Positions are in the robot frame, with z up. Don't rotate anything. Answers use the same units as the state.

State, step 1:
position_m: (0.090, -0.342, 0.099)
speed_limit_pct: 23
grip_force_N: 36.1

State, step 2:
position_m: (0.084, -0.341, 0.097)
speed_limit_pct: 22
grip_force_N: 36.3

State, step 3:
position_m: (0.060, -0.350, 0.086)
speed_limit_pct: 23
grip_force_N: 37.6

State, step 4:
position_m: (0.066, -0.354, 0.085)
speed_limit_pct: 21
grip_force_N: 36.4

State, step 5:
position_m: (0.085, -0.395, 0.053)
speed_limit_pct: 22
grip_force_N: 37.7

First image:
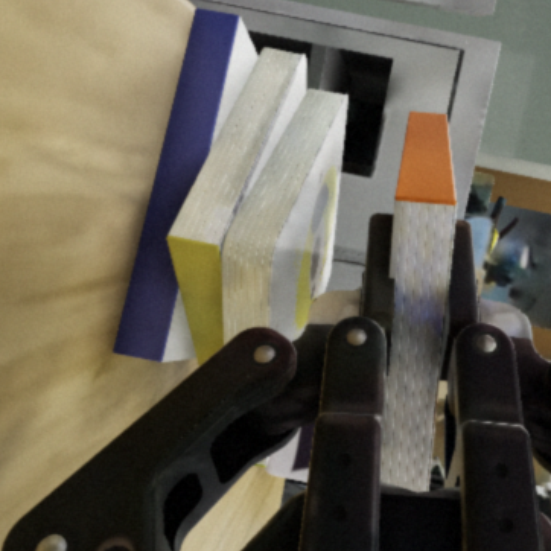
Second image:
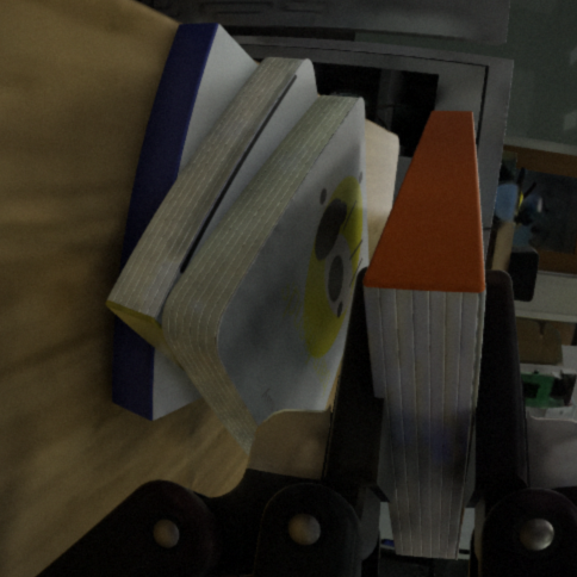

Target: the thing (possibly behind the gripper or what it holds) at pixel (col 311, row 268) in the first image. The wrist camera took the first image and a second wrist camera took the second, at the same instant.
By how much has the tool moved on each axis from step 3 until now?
(0.025, -0.045, -0.033)
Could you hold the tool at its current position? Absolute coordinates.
(0.085, -0.395, 0.053)
